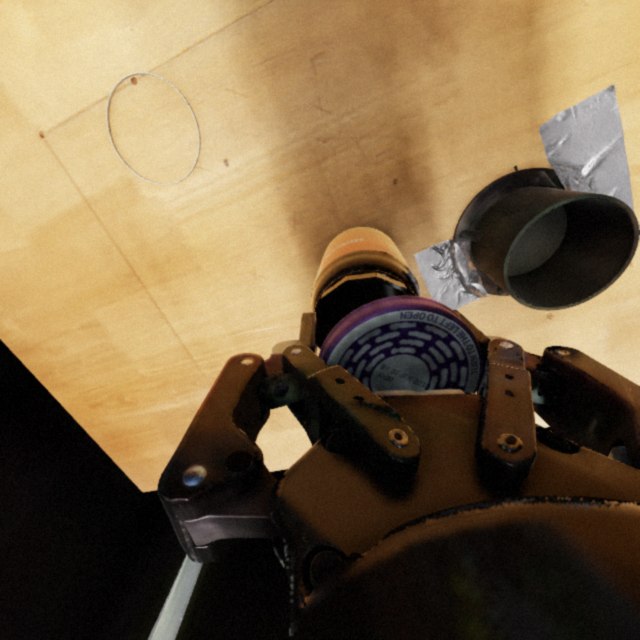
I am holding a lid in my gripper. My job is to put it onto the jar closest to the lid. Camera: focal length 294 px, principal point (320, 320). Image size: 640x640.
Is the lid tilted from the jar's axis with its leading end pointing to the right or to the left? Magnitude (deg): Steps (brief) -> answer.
Leading end at (395, 369)
10 mm back along its center line: (401, 383)
If it were straight, that would be at (398, 384)
The difference has a component of 3.0 px to the right
At about 2.59 px/mm, that's 3.0 / 2.59 = 1.2 mm
Its rear end leans asin(1.2 / 10) = 7° that way, so its leading end points to the left
Answer: 7° left
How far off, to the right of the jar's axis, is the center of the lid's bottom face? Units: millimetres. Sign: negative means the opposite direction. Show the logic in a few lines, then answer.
Leading end at (395, 369), jar at (366, 328)
Gap along the axis ≈ 38.8 mm
Pushed straight on, it lands at (386, 326)
Its miss has a component of 19.2 px to the right
Scale that way ≈ 1.86 px/mm
Offset = 19.2 / 1.86 = 10.3 mm
Answer: 10.3
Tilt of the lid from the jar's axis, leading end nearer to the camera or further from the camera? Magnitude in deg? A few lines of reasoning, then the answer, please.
If it were straight, the lid would be seen about 37° from end-on
It's seen about 37° from end-on
Its rear end leans 37 - 37 = 0°
Answer: 0°
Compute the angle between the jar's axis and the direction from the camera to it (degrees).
28
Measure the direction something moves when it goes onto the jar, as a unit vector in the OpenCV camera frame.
[0.10, -0.45, 0.89]
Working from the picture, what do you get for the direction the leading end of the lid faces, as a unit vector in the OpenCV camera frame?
[-0.01, -0.41, 0.91]
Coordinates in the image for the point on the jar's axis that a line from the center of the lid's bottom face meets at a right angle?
(370, 371)
